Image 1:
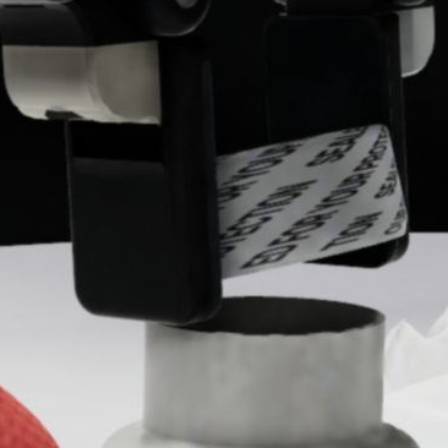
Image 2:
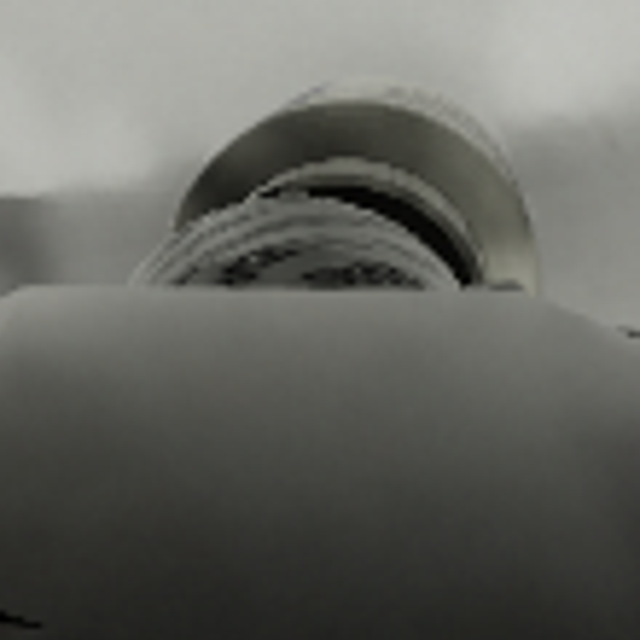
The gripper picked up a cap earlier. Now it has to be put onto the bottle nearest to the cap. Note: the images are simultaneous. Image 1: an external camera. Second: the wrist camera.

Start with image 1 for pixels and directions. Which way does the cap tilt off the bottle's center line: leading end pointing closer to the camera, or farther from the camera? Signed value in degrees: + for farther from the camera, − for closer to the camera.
-6
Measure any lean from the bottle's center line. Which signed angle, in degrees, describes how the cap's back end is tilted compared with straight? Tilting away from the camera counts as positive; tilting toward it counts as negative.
+6°
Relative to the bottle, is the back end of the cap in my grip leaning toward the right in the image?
No
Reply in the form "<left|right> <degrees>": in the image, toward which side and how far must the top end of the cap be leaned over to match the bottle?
right 14
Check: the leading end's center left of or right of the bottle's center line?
Right
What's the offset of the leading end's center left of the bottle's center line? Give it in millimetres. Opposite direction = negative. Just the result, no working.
-1
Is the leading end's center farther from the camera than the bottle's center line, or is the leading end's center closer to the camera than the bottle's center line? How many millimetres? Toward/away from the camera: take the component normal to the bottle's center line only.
Farther, 5 mm
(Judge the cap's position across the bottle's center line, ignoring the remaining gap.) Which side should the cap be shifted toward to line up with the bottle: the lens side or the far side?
the lens side
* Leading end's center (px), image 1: (274, 263)
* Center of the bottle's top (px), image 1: (266, 315)
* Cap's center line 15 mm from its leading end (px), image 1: (252, 160)
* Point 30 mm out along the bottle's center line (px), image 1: (271, 101)
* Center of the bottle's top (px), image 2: (336, 327)
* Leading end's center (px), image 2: (290, 366)
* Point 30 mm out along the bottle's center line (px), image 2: (315, 388)
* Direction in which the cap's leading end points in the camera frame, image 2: [0.05, -0.49, 0.87]
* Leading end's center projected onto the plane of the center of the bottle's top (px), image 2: (296, 353)
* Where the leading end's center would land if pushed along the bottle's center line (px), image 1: (273, 309)
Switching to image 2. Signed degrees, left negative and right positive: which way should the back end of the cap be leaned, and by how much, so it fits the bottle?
-6°
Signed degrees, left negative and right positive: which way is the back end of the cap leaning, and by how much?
+6°
